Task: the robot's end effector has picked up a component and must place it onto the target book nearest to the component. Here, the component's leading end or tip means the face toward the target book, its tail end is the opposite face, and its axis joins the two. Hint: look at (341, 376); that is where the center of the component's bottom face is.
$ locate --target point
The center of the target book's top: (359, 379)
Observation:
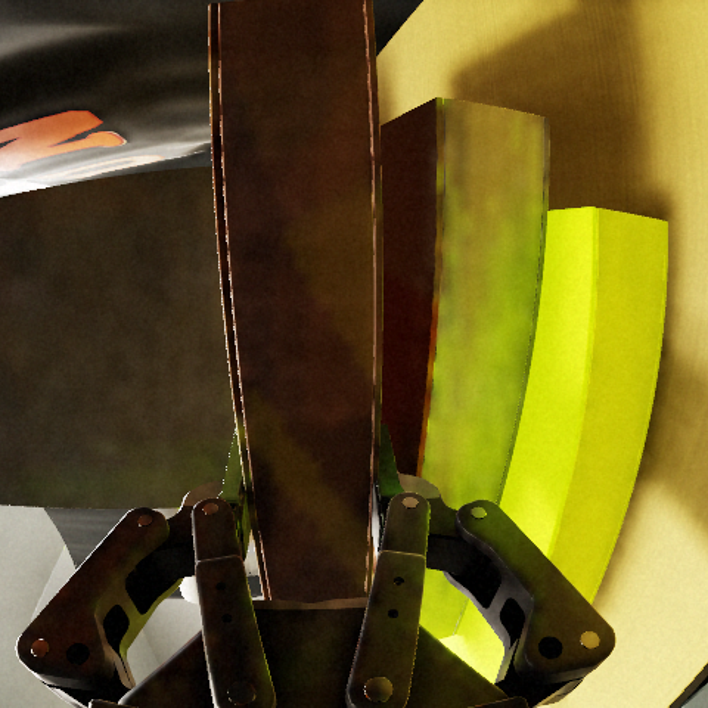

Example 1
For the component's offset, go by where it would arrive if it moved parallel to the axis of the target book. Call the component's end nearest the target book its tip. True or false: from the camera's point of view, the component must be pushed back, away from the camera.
True

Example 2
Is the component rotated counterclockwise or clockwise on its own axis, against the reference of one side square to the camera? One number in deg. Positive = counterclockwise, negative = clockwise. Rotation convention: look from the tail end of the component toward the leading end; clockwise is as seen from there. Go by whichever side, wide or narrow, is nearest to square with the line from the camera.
-23

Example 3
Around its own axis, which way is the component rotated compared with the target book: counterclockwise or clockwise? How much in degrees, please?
1 degree counterclockwise

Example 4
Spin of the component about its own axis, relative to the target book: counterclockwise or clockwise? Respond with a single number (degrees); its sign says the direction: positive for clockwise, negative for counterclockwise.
-1

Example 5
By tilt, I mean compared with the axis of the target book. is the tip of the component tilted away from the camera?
no

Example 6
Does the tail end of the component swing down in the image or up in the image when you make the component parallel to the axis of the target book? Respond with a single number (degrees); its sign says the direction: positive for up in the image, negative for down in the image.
0

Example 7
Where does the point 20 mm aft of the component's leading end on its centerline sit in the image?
(299, 378)

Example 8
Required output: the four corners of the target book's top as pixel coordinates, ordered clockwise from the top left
(328, 153), (436, 94), (385, 652), (329, 474)

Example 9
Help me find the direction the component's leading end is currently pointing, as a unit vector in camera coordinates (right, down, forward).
[1.00, -0.06, 0.06]

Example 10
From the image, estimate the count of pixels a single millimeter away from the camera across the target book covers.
0.4

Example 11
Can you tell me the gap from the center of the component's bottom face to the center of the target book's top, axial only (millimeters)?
11.8

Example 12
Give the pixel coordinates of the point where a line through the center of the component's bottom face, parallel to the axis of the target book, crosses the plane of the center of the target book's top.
(364, 374)

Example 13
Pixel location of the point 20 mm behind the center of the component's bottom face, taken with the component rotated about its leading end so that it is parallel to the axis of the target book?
(299, 379)
